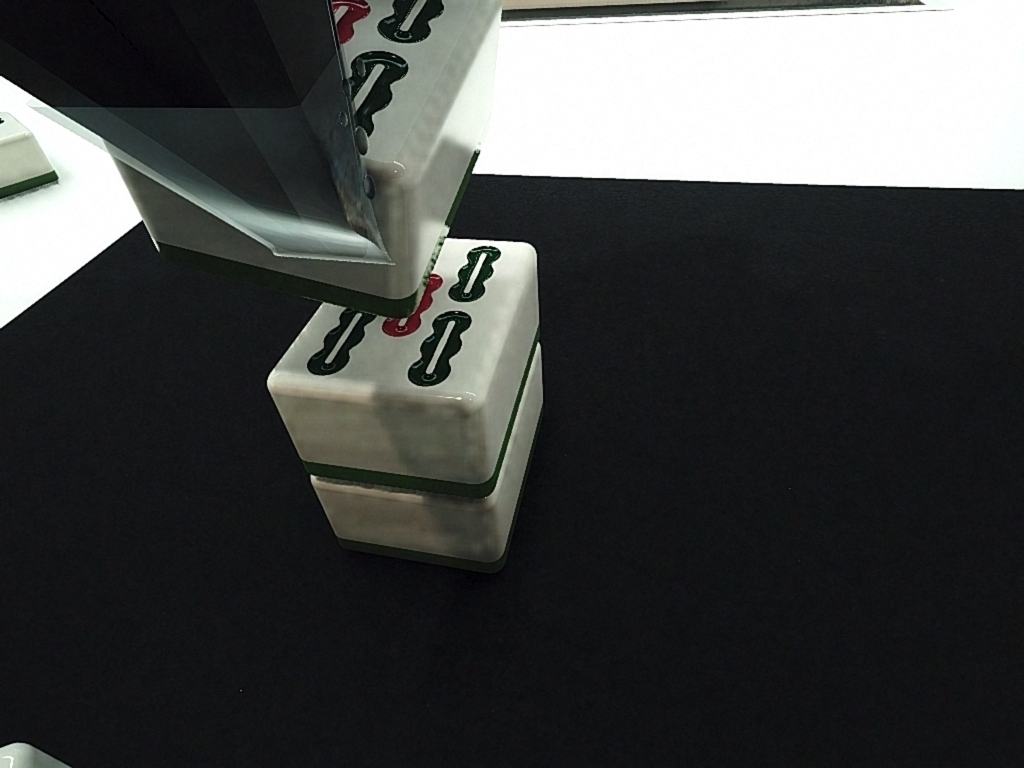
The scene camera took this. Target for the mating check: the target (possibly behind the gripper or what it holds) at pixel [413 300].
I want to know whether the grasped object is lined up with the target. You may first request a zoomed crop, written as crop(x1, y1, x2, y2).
crop(0, 0, 570, 570)
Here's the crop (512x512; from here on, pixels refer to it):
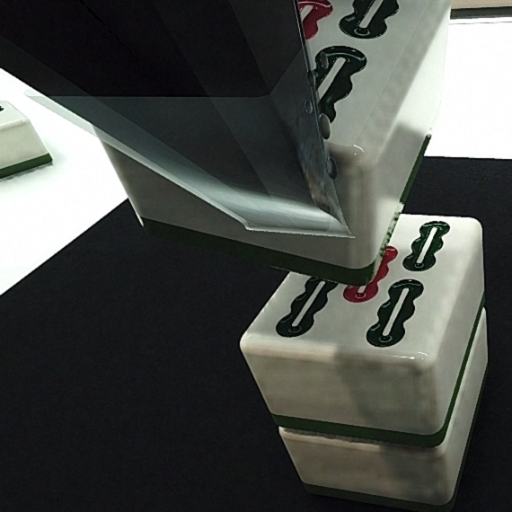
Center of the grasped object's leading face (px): [311, 166]
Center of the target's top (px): [371, 270]
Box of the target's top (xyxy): [229, 206, 483, 364]
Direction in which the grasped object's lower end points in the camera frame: [-0.12, 0.54, 0.83]
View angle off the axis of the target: 56°
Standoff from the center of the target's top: 20 mm
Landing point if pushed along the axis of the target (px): [337, 268]
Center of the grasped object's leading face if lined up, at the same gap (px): [350, 167]
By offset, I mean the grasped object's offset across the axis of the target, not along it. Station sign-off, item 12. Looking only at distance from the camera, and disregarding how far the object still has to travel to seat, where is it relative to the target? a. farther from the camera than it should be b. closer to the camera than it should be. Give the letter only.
a
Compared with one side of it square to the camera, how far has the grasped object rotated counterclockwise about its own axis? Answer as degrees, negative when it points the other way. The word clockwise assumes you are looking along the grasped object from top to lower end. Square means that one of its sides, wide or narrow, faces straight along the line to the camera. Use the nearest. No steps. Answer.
-25
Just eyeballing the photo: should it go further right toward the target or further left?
It should go further right.
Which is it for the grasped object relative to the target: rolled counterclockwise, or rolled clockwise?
Counterclockwise
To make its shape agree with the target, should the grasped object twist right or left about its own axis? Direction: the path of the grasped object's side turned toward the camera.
Left
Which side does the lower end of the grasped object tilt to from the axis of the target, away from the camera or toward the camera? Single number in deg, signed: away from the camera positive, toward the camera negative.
16
